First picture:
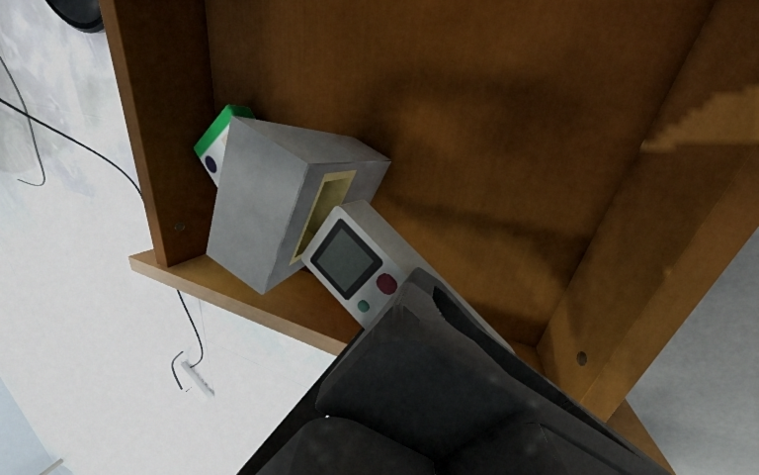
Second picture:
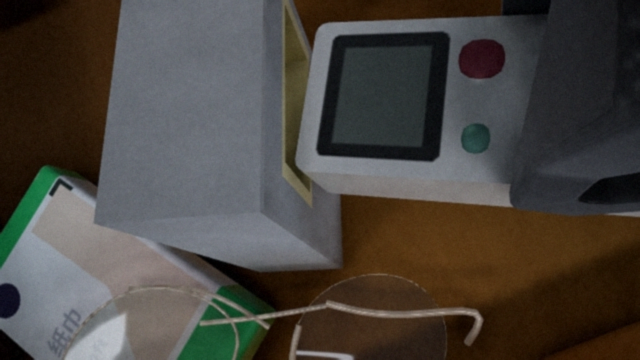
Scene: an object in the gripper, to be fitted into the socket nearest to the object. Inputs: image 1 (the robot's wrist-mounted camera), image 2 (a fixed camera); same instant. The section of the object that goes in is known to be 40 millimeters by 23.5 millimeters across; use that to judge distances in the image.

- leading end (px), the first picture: (331, 227)
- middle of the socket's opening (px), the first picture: (323, 216)
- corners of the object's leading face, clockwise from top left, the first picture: (336, 203), (361, 197), (327, 244), (299, 257)
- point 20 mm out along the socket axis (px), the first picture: (355, 237)
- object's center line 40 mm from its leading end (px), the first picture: (383, 282)
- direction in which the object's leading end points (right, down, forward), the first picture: [-0.70, -0.71, 0.12]
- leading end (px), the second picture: (319, 112)
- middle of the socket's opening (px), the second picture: (298, 103)
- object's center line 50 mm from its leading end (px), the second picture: (517, 116)
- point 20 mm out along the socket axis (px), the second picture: (369, 95)
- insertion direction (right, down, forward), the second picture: [-0.98, 0.08, 0.17]
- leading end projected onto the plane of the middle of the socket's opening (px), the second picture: (298, 114)
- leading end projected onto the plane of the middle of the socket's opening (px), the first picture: (321, 221)
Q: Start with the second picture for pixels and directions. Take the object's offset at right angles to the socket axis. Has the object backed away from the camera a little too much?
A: No
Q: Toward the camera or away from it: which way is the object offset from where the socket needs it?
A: Toward
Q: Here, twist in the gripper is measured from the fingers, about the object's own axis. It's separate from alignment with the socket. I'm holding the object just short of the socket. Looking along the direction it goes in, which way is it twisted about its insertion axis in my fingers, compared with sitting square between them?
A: Counterclockwise
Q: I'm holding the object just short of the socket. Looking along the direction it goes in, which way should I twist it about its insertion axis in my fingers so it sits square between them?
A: Clockwise
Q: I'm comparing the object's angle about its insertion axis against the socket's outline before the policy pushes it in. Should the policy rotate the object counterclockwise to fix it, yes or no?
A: No.
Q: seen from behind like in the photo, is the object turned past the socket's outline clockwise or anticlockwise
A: anticlockwise
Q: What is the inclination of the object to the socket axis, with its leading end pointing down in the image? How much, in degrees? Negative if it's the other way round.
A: -7
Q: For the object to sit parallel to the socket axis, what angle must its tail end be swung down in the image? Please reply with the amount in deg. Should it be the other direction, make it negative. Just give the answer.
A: -7
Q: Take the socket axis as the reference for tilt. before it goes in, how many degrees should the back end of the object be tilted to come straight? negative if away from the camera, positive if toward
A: -10°
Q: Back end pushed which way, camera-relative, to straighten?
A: Away from the camera.
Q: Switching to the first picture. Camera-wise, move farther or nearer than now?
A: Nearer
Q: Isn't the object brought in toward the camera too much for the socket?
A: No
